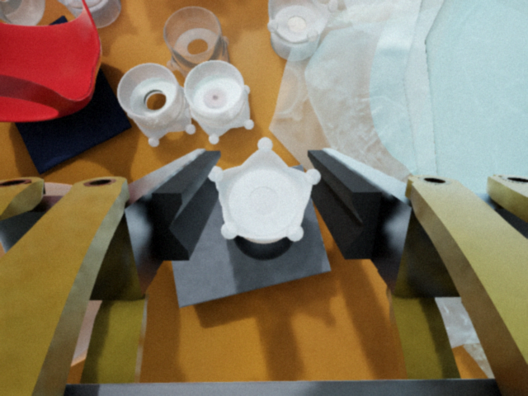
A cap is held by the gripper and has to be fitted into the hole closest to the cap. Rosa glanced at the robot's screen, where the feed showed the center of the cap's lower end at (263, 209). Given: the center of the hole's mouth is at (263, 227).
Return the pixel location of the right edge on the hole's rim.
(296, 227)
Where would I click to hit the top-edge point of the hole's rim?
(263, 195)
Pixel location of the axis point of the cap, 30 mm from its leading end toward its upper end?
(263, 188)
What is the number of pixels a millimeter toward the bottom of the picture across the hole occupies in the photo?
1.7
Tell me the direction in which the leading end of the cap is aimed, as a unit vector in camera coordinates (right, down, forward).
[0.00, 0.35, 0.94]
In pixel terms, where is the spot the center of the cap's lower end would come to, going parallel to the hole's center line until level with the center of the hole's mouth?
(263, 212)
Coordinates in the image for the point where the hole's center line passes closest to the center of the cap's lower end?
(263, 225)
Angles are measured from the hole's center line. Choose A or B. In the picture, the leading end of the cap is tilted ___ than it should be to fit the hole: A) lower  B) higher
A
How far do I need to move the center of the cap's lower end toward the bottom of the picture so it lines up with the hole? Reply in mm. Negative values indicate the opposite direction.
9
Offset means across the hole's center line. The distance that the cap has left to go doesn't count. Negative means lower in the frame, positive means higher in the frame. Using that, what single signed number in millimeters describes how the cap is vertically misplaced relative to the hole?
+9 mm
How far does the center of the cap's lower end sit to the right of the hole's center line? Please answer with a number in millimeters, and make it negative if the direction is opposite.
0
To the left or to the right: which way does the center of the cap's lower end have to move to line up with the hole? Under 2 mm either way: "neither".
neither
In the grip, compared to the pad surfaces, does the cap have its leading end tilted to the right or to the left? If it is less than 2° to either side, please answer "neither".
neither
